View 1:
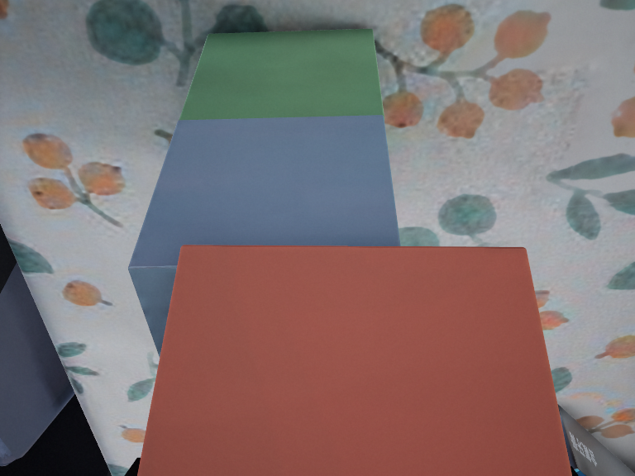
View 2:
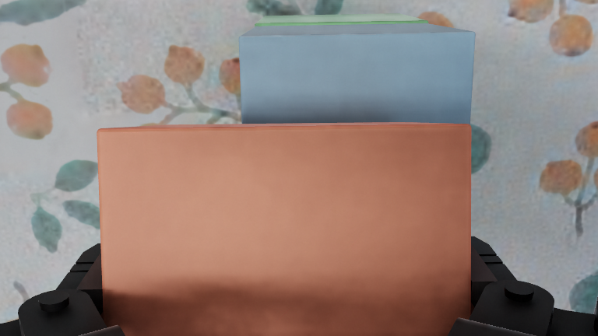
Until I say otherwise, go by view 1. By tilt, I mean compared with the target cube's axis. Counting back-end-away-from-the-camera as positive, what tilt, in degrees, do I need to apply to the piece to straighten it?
-11.6 degrees
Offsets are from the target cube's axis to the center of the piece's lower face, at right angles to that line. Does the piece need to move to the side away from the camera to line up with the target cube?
Yes
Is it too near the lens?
Yes
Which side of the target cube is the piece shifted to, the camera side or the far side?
The camera side, 26 mm.
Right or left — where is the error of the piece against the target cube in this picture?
Right
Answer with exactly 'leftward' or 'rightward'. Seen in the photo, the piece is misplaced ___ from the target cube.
rightward
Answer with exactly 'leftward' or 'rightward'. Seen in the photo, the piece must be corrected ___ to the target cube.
leftward
